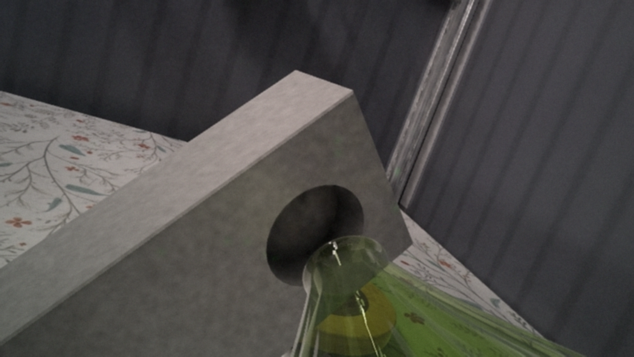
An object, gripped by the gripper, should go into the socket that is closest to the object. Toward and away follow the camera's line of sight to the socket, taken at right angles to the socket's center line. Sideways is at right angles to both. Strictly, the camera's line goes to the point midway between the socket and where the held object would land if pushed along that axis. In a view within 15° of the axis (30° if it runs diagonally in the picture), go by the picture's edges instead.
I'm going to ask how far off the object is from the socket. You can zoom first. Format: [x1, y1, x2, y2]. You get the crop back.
[230, 87, 500, 357]
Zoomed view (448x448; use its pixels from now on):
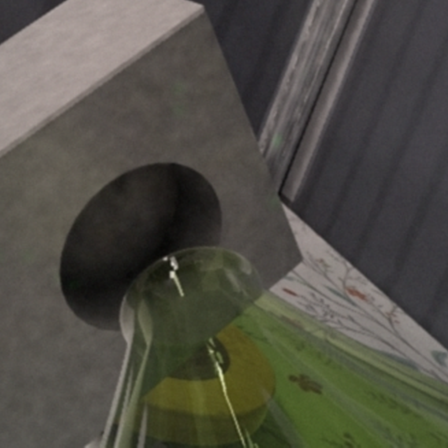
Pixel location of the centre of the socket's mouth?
[145, 249]
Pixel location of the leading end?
[190, 301]
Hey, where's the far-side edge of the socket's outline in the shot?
[192, 293]
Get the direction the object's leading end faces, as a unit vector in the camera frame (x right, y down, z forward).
[-0.23, -0.50, 0.83]
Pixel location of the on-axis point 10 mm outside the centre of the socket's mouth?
[170, 272]
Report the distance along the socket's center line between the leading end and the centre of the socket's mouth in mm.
14 mm
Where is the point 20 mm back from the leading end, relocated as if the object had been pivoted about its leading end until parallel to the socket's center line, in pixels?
[249, 357]
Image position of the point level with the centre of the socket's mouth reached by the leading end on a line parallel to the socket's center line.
[156, 270]
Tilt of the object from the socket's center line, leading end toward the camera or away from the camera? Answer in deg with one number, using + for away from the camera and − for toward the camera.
5.6
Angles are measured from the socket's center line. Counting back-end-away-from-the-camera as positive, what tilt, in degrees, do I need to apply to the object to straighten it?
5.6 degrees
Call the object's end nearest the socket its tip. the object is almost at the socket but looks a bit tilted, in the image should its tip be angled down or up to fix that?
its tip should be angled down.
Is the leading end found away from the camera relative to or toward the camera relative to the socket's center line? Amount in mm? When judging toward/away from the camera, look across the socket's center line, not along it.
7 mm away
